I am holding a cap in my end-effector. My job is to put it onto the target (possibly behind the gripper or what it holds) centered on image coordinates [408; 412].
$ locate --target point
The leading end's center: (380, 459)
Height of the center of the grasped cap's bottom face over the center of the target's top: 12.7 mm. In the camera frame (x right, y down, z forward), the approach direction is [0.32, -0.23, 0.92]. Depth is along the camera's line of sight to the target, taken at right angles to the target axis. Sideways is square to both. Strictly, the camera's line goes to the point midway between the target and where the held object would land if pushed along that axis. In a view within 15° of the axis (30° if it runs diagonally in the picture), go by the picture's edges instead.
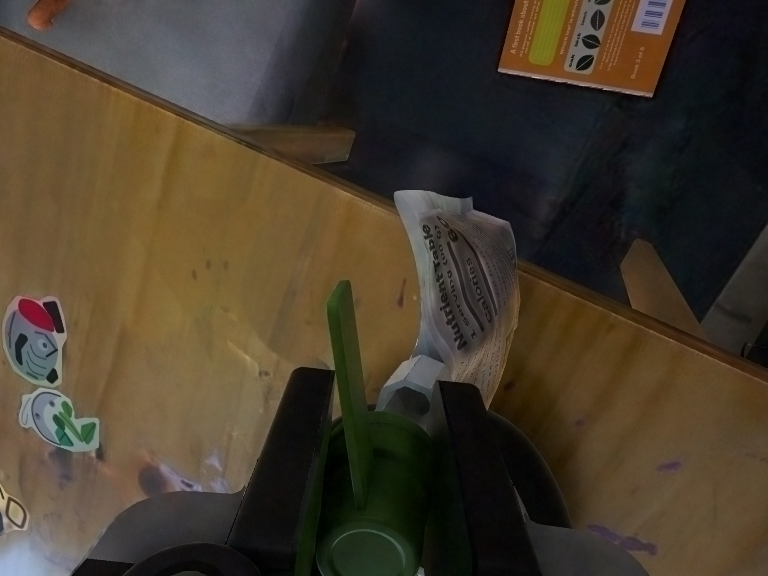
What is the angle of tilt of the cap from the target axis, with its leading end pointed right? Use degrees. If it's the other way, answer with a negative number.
-13
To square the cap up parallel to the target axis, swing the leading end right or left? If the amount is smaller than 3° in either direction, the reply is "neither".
Right
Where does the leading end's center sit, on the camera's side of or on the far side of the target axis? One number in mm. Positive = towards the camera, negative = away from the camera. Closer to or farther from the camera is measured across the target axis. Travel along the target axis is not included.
-2
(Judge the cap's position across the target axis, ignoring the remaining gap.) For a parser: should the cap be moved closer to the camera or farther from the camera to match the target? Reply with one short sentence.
It should be moved closer to the camera.
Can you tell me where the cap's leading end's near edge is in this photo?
(406, 415)
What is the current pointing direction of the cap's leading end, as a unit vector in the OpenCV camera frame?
[0.09, -0.29, 0.95]
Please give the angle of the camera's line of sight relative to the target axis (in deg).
32
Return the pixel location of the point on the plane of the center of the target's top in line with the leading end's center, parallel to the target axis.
(403, 421)
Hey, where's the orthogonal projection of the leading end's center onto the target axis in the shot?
(385, 449)
